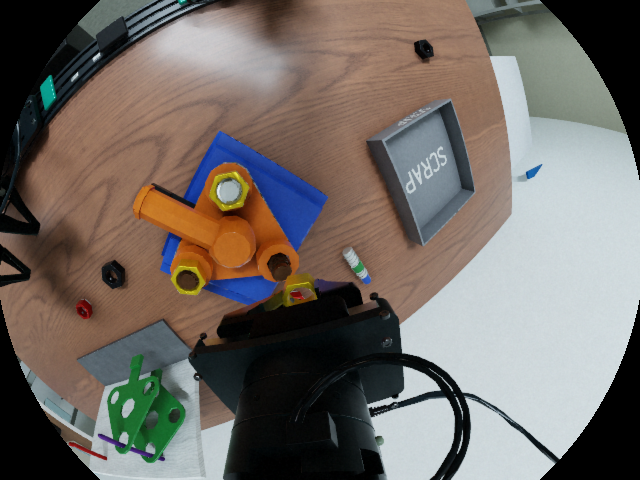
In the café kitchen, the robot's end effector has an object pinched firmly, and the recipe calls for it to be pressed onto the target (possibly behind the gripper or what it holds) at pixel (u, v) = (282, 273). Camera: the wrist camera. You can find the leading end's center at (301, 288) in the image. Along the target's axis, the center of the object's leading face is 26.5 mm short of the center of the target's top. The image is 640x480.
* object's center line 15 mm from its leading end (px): (301, 298)
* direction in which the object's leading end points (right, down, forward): [-0.09, -0.34, 0.94]
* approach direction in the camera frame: [-0.36, -0.34, 0.87]
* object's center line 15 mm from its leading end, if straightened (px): (306, 298)
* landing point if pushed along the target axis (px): (293, 274)
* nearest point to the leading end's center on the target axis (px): (289, 288)
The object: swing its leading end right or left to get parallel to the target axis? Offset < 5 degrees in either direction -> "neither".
left
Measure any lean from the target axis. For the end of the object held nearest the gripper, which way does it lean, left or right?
left
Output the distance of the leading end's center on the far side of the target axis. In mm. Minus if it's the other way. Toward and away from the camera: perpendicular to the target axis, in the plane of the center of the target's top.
5.8
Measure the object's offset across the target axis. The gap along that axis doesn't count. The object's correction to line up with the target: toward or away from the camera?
Toward
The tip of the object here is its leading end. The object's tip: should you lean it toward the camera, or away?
toward
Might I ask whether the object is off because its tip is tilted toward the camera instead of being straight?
No
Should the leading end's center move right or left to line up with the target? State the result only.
left
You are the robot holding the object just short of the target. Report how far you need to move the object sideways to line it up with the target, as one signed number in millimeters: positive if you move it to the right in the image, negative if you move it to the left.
-8.6 mm
